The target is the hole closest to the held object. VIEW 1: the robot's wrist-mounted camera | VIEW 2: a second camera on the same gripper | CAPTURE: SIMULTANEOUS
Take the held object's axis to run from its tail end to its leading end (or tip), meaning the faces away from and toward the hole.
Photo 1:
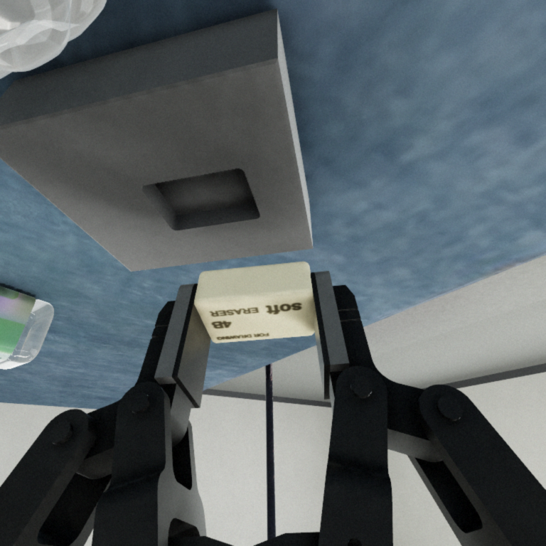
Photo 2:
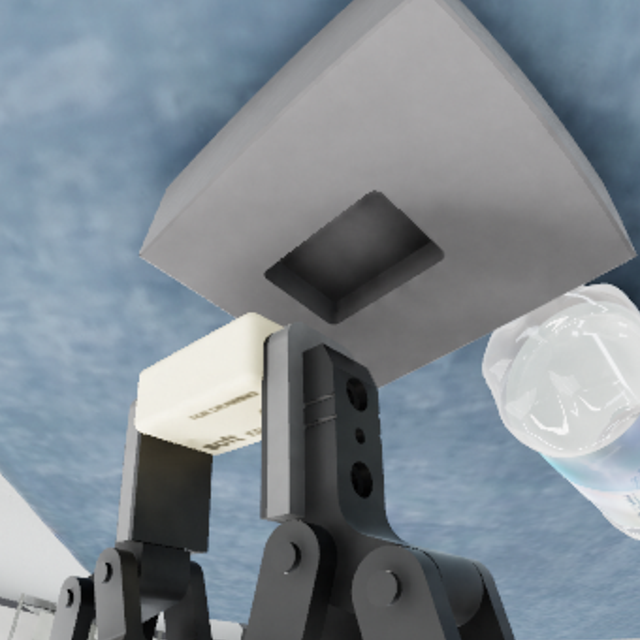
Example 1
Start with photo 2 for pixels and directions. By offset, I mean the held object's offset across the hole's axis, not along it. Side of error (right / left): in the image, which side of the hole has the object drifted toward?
Left
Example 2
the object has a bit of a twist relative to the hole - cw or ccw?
cw
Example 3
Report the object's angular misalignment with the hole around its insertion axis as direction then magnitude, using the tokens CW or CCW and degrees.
CW 5
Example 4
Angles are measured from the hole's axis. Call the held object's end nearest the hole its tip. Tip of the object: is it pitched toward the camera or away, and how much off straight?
Toward, 11°
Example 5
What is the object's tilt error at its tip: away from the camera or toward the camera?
The tip is off by 11° toward the camera.
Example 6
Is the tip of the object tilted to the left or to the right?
The tip is tilted to the left.
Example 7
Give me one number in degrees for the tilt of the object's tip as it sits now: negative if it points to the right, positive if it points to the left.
+8°
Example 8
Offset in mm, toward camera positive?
-5.1 mm
